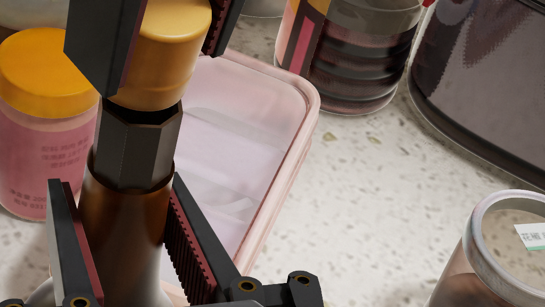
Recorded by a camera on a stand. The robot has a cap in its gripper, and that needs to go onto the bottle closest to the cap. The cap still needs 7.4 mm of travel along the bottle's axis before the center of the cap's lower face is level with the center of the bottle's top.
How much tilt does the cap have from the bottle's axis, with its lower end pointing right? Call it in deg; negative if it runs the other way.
-5
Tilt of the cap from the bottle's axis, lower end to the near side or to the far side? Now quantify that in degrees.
far side, 4°
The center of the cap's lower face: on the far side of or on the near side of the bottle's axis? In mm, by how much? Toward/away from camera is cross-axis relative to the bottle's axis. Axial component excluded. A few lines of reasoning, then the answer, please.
Lower end at [137, 74], bottle at [142, 99]
Gap along the axis ≈ 7.4 mm
Pushed straight on, it lands at [134, 91]
Its miss has a component of 6.1 px to the far side
Scale that way ≈ 1.97 px/mm
Offset = 6.1 / 1.97 = 3.1 mm
Answer: far side, 3.1 mm
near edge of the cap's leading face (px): [131, 110]
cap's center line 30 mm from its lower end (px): [158, 5]
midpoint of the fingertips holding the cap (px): [147, 46]
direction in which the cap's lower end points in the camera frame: [-0.31, 0.64, 0.70]
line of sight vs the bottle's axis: 49°
